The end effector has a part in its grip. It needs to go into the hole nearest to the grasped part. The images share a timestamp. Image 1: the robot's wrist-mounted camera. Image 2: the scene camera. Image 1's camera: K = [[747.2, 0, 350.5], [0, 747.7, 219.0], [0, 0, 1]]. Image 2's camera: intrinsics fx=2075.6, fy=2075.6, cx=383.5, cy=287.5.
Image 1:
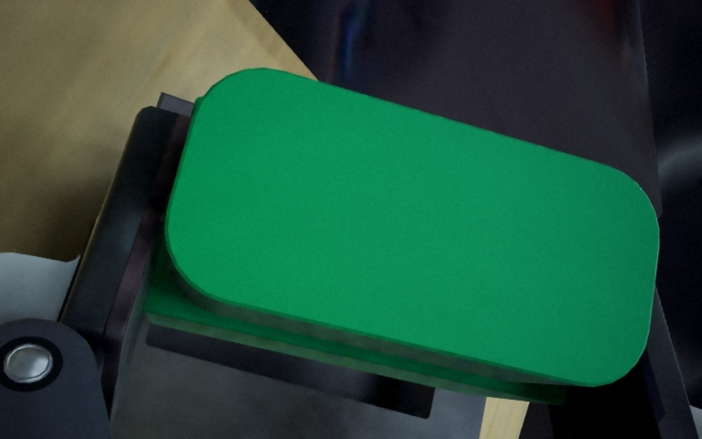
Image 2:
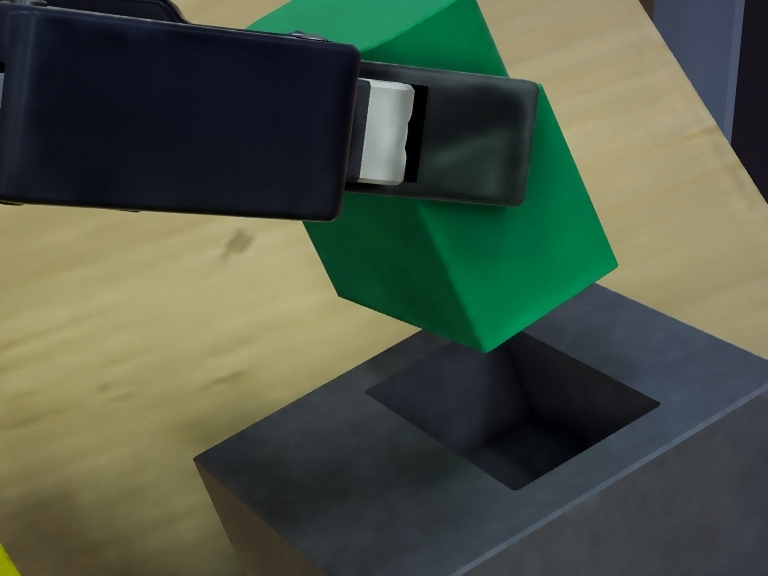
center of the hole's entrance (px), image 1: (311, 309)
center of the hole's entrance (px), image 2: (504, 397)
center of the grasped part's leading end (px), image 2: (470, 281)
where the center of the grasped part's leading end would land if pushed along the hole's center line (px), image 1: (304, 294)
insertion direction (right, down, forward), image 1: [-0.29, 0.21, 0.93]
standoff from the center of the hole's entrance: 24 mm

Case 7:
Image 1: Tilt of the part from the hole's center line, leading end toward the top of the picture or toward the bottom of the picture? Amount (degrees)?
up, 2 degrees
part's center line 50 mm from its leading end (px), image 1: (410, 239)
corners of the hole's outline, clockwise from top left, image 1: (191, 195), (457, 279), (428, 420), (143, 344)
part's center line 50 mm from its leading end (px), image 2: (365, 52)

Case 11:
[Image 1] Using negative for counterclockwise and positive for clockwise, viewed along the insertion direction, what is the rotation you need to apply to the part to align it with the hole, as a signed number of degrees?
+2°

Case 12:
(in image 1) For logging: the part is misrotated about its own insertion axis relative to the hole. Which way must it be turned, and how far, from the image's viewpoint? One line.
clockwise 2 degrees
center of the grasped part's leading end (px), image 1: (333, 280)

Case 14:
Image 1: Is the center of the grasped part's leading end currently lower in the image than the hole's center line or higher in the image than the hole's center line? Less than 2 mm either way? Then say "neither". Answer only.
higher

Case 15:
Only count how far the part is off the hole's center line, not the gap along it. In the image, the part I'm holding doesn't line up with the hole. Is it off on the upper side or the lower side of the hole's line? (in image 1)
upper
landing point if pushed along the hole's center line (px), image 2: (509, 387)
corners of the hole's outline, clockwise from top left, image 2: (363, 391), (495, 317), (662, 404), (515, 492)
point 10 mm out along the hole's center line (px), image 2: (488, 354)
